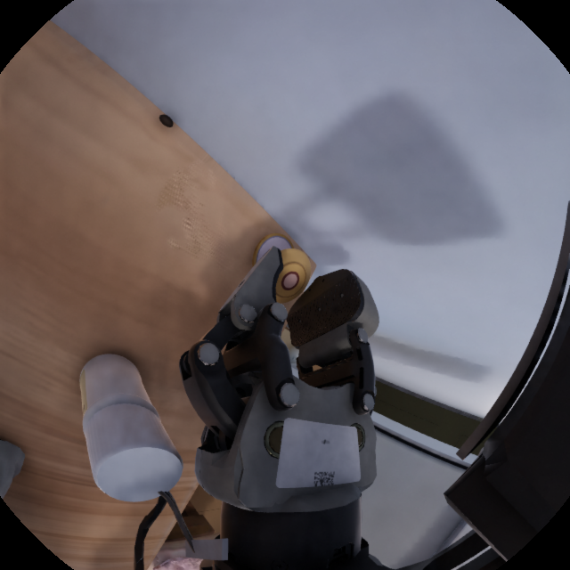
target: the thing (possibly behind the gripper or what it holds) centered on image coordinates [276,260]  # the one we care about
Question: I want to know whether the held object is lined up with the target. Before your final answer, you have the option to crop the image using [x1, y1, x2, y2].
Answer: [180, 200, 320, 340]
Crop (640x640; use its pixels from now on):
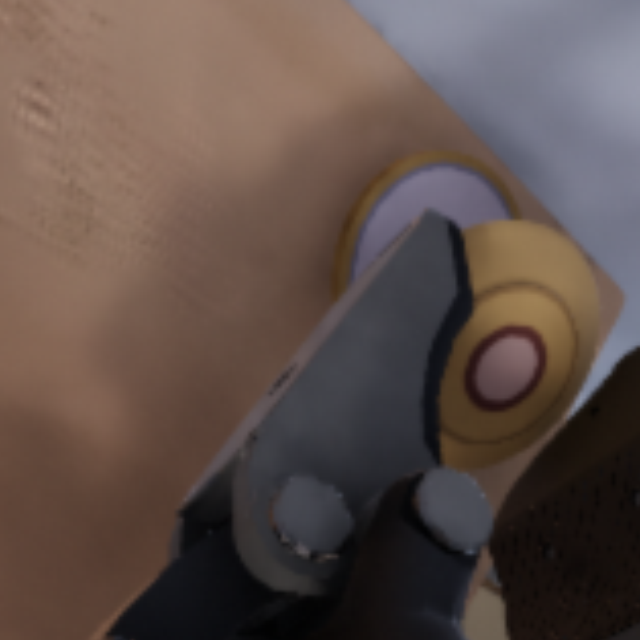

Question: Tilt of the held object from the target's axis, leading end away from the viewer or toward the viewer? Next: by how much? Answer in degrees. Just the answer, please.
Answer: 8° away

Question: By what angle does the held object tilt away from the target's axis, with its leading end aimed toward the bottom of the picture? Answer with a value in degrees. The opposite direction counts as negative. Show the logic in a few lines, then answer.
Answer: Leading end at (485, 351)
10 mm back along its center line: (523, 383)
If it were straight, that would be at (538, 365)
The difference has a component of 20.5 px toward the bottom of the picture
At about 7.68 px/mm, that's 20.5 / 7.68 = 2.7 mm
Its rear end leans asin(2.7 / 10) = 16° that way, so its leading end points toward the top of the picture
So: -16

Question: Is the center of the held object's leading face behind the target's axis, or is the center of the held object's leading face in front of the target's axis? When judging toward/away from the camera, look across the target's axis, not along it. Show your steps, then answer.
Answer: Leading end at (485, 351), target at (440, 274)
Gap along the axis ≈ 19.9 mm
Pushed straight on, it lands at (394, 327)
Its miss has a component of 33.0 px toward the viewer
Scale that way ≈ 4.98 px/mm
Offset = 33.0 / 4.98 = 6.6 mm
So: In front
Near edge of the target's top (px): (343, 250)
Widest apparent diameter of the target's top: 248 px
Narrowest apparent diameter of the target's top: 184 px
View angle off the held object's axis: 40°
